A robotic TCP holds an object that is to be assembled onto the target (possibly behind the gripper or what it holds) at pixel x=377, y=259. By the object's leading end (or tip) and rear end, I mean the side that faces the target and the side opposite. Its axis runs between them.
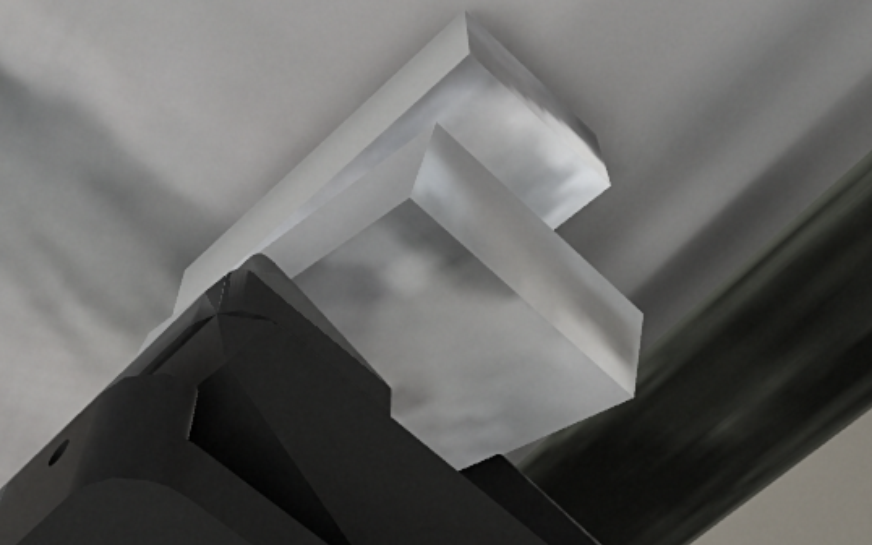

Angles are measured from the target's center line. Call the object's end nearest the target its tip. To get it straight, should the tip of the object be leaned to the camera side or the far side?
Lean it 9° to the far side.
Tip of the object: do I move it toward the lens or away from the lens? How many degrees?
Away from the lens, 9°
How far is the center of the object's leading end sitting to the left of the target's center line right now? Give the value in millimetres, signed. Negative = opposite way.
0.6
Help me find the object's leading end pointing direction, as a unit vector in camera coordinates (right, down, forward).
[0.29, -0.66, 0.69]
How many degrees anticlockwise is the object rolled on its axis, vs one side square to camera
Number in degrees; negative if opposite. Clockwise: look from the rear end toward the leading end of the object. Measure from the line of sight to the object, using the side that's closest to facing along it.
-29
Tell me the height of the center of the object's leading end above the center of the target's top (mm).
17.3
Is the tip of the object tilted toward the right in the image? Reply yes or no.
yes
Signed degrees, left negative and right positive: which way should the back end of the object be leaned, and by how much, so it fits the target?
+12°
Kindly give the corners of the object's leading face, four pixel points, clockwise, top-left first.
[148, 333], [436, 121], [643, 313], [325, 470]
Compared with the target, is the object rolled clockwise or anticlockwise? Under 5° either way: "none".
none
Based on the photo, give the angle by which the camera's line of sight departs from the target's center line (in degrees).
34
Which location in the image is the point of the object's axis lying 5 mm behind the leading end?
[364, 345]
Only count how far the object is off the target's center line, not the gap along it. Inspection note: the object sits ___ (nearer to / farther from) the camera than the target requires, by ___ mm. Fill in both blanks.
Farther from, 1.7 mm
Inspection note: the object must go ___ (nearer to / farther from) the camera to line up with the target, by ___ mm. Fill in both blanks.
Nearer to, 1.7 mm
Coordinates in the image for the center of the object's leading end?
[371, 324]
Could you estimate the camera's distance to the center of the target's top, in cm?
21.0 cm
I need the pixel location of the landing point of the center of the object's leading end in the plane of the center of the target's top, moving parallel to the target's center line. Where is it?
[374, 266]
